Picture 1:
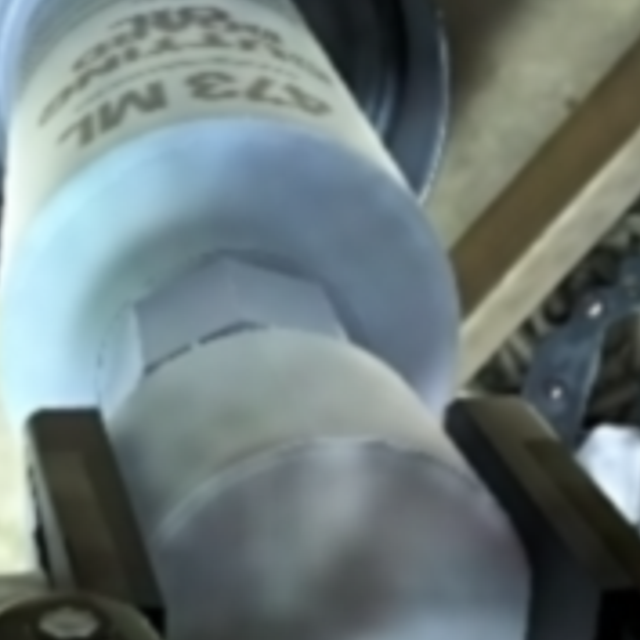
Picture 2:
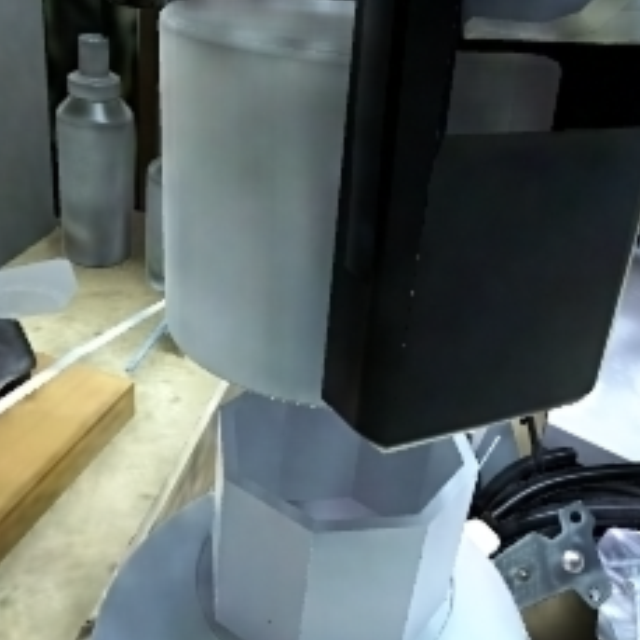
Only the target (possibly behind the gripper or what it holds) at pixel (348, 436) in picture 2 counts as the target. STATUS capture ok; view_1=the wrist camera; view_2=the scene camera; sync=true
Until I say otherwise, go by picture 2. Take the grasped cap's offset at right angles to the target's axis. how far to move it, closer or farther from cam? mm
farther, 1 mm

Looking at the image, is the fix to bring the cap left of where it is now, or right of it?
The fix is to bring it right.

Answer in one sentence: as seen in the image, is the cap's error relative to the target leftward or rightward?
Its error is leftward.

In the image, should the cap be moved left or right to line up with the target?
Right

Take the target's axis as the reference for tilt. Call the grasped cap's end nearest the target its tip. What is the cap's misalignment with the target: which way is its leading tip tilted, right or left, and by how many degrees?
Right, 3 degrees

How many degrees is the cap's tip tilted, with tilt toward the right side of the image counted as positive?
3°

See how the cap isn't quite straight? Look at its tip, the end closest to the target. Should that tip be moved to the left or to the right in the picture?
Left

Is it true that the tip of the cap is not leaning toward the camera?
No

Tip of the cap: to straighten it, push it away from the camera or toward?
Away
